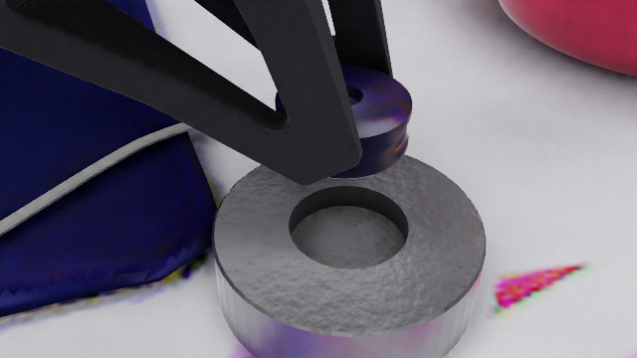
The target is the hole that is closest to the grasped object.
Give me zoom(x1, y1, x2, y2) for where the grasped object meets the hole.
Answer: zoom(180, 30, 500, 350)
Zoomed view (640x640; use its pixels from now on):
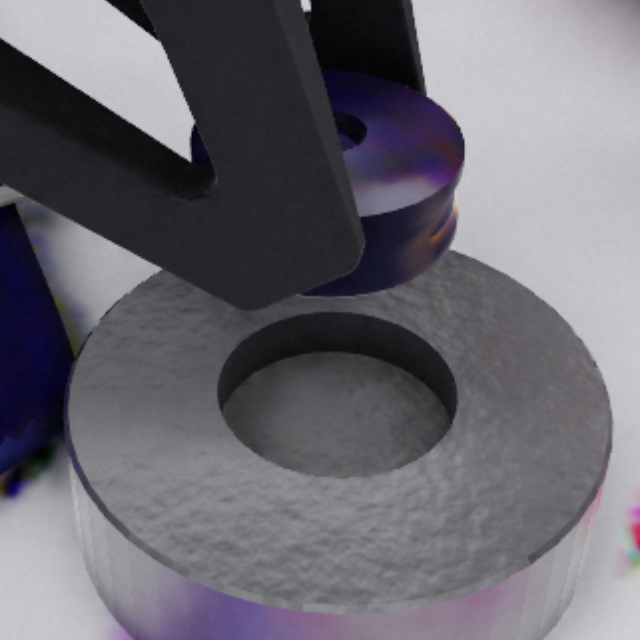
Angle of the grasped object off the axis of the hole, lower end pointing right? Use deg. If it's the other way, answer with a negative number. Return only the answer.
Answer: 0.0
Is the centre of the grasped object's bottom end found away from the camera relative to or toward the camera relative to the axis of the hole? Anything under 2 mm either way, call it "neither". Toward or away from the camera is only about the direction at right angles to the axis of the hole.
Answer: neither
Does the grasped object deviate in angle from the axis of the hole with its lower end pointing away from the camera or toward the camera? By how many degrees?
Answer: Toward, 1.5 degrees
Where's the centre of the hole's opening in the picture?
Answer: [337, 389]
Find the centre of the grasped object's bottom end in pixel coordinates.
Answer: [324, 222]
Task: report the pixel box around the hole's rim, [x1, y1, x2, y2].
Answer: [216, 311, 457, 478]
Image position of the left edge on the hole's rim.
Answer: [217, 384]
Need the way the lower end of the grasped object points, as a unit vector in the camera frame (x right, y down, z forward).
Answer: [-0.01, 0.78, 0.62]
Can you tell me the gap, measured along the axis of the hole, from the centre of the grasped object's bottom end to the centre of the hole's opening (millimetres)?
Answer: 25.5 mm
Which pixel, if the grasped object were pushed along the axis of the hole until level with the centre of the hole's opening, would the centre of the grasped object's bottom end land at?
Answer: [318, 396]
